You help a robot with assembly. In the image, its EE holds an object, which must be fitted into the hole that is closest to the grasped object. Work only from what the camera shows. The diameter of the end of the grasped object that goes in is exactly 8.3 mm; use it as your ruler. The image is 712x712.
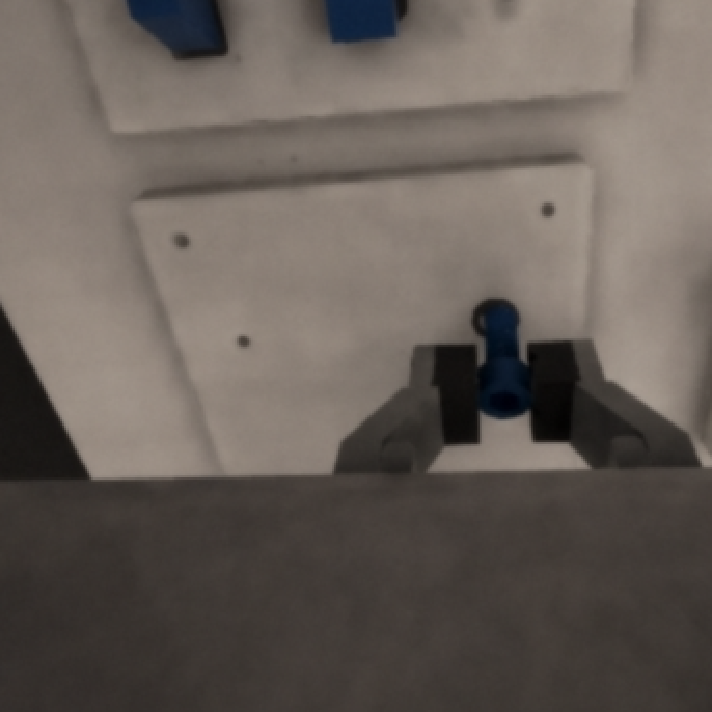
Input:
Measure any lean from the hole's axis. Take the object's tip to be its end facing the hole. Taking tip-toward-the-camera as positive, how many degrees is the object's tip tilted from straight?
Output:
13 degrees
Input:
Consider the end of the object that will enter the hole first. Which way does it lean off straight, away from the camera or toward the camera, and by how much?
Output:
Toward the camera, 13°
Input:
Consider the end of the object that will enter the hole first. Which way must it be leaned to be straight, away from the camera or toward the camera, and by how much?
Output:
Away from the camera, 13°
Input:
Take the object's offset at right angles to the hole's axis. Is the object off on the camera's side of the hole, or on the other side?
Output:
the camera's side
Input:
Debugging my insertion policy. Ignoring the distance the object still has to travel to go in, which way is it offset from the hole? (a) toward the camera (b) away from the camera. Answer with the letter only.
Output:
a
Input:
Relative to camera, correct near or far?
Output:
Far
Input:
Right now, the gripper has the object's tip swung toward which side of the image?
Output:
Right
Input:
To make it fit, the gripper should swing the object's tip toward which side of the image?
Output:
Left
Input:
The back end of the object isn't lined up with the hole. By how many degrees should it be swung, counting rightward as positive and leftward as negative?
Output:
+7°
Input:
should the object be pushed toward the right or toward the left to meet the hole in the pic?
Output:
toward the left
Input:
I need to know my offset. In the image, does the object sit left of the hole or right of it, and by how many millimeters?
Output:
Right of it, 1.3 mm
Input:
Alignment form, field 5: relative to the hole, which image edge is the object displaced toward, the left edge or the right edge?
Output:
Right edge
